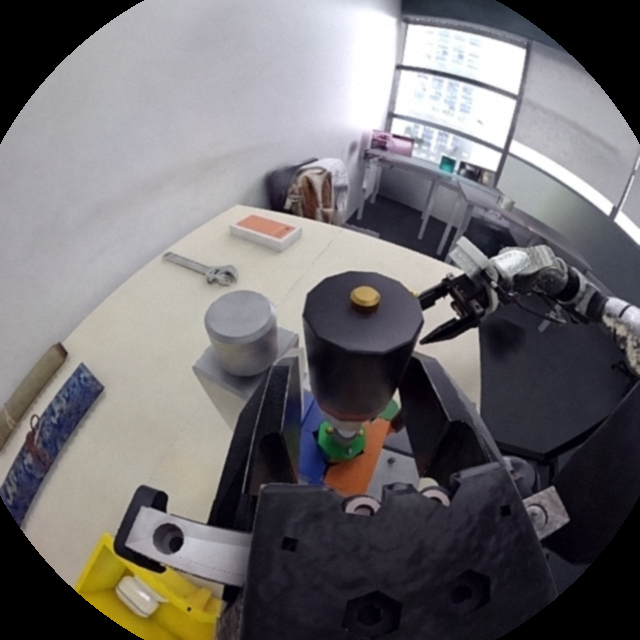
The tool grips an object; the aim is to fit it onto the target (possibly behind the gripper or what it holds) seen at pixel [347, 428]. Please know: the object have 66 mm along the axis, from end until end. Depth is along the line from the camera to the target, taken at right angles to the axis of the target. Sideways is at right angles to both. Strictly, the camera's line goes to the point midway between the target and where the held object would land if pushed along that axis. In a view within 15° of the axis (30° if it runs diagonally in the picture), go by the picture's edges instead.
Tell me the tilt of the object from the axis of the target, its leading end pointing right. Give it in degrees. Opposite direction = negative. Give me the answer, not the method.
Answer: 6.6

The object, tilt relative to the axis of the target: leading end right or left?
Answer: Right
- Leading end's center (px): (350,402)
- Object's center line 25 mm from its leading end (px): (354,374)
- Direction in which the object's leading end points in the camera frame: [0.03, 0.70, 0.72]
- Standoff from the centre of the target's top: 30.5 mm
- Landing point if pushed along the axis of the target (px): (340,423)
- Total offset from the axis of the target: 5.0 mm
